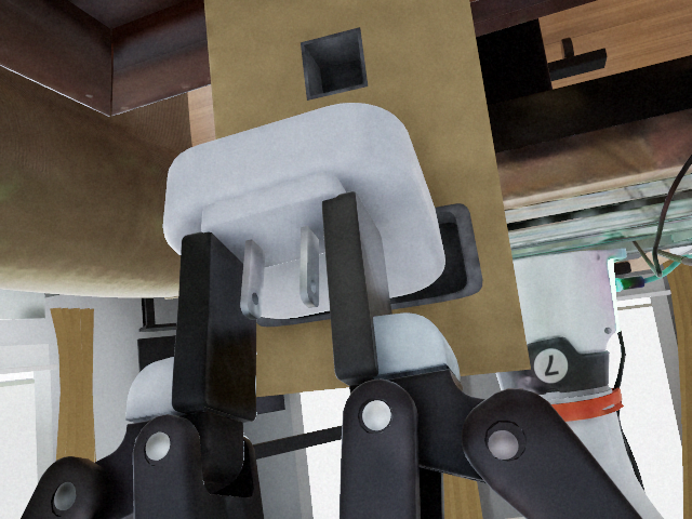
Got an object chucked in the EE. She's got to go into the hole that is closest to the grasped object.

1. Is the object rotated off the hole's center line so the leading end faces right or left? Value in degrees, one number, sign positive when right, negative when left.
5
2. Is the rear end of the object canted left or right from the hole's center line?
left
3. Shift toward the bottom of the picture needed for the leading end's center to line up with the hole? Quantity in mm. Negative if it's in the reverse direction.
-3.7
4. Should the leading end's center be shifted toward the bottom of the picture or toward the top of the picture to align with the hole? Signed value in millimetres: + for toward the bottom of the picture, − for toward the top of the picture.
-3.7
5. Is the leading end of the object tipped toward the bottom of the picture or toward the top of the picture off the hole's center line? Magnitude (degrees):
down, 19 deg
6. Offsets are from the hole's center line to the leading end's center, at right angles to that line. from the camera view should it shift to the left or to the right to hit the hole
to the right
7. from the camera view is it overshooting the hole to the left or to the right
to the left
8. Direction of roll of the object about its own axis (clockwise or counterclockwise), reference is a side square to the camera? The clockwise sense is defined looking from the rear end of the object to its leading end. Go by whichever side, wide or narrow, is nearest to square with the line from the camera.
clockwise
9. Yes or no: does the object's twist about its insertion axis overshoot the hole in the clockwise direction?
No
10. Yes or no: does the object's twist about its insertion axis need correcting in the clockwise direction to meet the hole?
Yes
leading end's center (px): x=348, y=276
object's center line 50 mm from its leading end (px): x=278, y=185
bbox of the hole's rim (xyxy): [259, 209, 469, 322]
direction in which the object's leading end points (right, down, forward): [0.32, 0.43, 0.84]
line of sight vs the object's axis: 31 deg
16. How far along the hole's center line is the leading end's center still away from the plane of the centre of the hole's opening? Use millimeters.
Unclear from nearly end-on: about 6 to 24 mm. A look from the side would settle it.
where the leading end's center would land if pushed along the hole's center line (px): x=356, y=279
